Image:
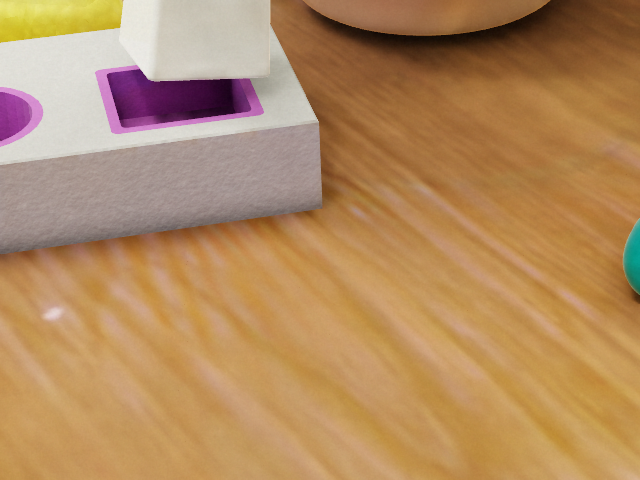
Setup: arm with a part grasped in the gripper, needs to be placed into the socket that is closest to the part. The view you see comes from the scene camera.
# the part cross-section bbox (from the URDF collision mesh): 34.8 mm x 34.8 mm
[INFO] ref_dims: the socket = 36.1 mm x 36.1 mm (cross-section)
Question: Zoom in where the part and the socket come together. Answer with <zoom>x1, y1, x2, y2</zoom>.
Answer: <zoom>30, 0, 320, 290</zoom>
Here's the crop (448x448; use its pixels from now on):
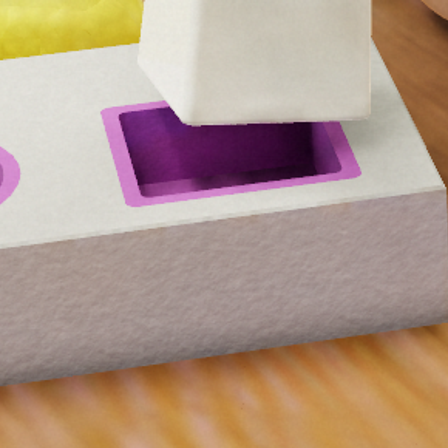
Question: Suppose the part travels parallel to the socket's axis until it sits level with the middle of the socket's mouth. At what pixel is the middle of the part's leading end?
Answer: (254, 130)
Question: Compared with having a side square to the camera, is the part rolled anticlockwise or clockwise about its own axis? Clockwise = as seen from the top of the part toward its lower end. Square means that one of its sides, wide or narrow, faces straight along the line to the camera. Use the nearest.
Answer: anticlockwise
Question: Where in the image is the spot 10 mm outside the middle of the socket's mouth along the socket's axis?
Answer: (223, 91)
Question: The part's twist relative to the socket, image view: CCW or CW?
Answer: CCW
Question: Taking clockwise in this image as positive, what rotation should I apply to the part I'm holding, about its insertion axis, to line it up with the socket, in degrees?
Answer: +7°
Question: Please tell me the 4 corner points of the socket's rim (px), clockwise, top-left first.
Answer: (117, 113), (308, 88), (343, 171), (141, 198)
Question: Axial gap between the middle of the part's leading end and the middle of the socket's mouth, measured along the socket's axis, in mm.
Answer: 7.6 mm
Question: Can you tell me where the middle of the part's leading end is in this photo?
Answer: (251, 92)
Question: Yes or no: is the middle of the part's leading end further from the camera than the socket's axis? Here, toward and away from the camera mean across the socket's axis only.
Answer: yes
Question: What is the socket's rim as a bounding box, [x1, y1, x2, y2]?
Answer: [117, 88, 343, 198]
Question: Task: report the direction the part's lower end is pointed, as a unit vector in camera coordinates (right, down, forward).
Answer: [-0.09, 0.91, 0.40]
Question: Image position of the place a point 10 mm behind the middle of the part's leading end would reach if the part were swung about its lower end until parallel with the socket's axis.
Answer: (247, 41)
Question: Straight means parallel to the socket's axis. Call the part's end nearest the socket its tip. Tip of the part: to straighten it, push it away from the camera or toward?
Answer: Away
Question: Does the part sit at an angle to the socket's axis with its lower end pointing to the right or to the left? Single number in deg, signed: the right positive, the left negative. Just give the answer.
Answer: -8
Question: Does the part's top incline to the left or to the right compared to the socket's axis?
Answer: right
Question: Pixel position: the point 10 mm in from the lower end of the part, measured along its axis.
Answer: (255, 39)
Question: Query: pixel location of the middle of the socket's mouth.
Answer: (227, 141)
